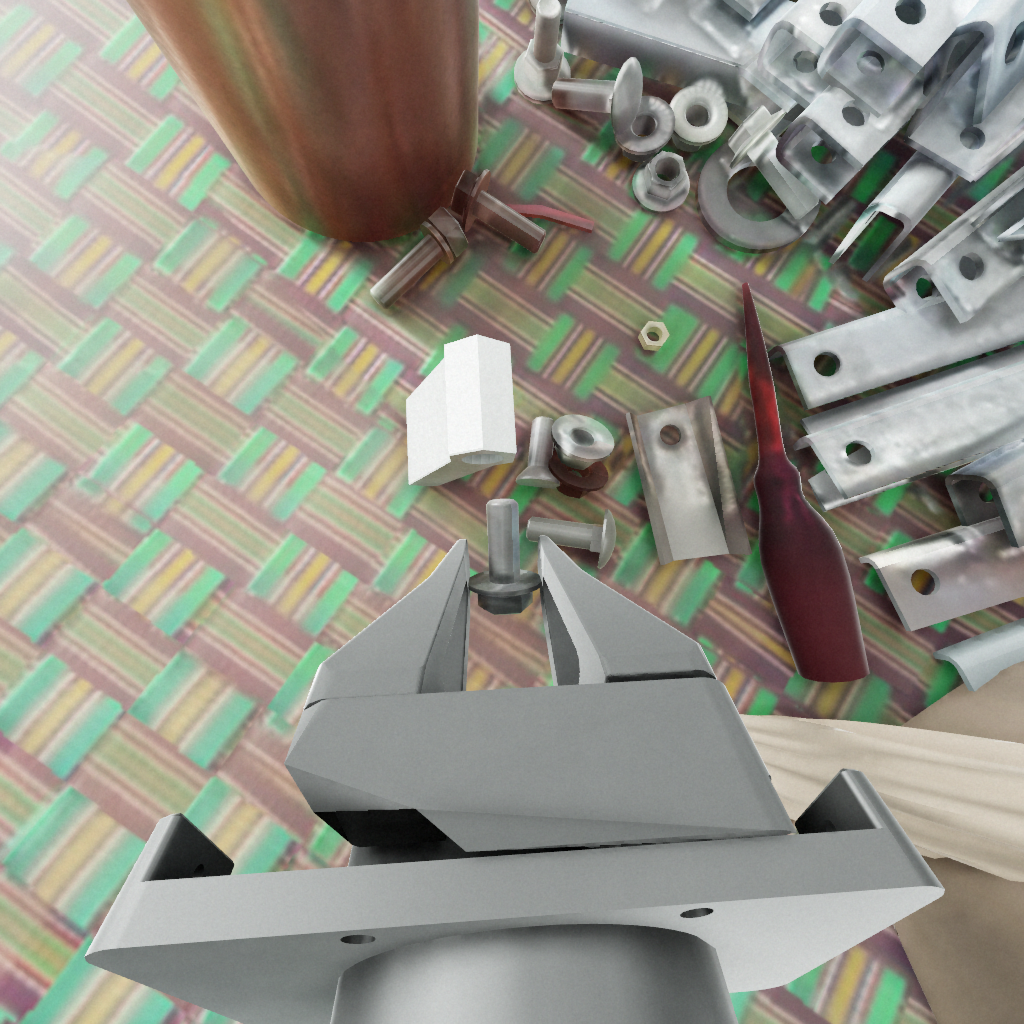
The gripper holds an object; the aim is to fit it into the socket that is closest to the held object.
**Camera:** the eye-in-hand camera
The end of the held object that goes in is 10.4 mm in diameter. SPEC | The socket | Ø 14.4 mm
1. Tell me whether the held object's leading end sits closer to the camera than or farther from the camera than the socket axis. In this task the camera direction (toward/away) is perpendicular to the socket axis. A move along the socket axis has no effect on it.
Closer

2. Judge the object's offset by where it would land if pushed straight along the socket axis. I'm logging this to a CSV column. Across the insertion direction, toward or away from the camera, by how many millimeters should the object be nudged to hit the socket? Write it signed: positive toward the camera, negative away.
-5

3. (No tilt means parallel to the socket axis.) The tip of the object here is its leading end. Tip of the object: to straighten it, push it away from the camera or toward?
Away

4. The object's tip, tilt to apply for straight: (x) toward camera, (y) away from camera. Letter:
y

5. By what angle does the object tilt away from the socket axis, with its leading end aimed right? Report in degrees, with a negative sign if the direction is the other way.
1

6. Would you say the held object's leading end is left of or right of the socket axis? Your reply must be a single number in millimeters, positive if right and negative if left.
6

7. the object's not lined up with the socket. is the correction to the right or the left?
to the left
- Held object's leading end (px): x=502, y=500
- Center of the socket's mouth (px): x=482, y=459
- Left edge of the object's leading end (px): x=485, y=500
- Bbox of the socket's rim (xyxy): [461, 454, 503, 464]
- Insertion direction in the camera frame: [-0.06, -0.99, 0.11]
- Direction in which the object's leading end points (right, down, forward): [-0.03, -0.99, -0.15]
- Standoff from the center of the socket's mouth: 15 mm
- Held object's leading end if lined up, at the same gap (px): x=484, y=503
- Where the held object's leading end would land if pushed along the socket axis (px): x=499, y=454
